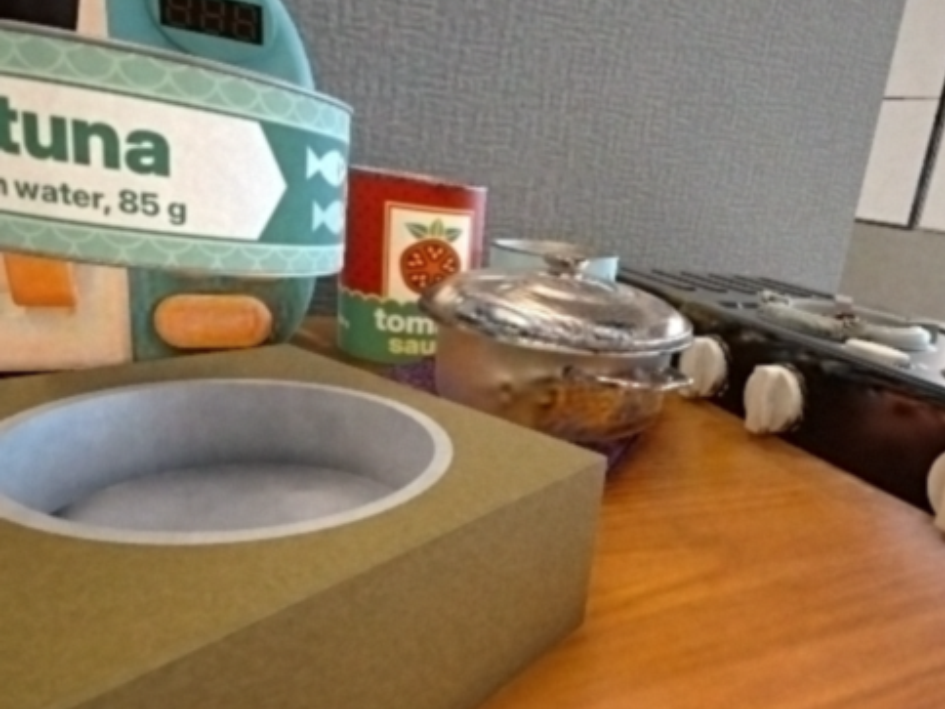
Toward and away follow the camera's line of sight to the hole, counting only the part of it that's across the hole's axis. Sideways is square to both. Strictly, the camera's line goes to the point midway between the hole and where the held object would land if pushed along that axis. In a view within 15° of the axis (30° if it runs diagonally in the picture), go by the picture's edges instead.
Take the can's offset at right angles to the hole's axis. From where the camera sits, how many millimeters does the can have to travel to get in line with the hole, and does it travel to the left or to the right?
10 mm, to the right
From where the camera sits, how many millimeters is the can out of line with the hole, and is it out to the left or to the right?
10 mm, to the left
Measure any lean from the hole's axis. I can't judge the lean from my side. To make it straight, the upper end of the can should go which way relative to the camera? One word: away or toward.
toward
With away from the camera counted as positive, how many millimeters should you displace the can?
-29 mm
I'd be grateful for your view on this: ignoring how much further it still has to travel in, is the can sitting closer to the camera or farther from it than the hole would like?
farther
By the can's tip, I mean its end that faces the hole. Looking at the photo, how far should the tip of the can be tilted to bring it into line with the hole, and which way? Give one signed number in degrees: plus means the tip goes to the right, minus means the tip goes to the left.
1.8°
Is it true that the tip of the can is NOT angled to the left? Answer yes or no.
no
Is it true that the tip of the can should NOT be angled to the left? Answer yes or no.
yes
